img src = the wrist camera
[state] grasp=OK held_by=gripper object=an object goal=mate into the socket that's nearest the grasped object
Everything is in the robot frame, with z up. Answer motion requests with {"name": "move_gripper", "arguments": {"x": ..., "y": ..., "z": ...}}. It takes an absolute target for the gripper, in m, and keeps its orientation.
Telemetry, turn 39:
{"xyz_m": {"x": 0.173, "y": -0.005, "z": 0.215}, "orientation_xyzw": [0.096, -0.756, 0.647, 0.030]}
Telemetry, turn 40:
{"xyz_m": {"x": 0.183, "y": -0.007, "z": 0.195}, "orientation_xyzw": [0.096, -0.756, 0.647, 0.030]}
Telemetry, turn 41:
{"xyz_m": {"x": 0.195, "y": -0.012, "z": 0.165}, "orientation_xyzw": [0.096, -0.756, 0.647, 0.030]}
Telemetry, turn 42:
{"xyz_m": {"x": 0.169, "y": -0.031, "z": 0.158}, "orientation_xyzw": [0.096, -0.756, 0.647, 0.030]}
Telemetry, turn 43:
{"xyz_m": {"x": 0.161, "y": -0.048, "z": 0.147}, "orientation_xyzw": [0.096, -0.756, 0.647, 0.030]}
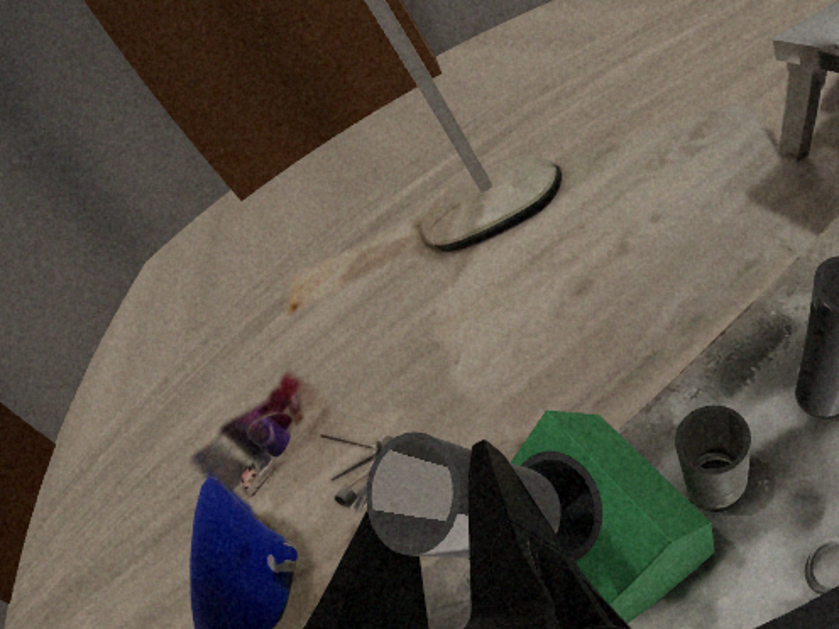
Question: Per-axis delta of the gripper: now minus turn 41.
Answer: {"x": -0.034, "y": -0.036, "z": -0.018}
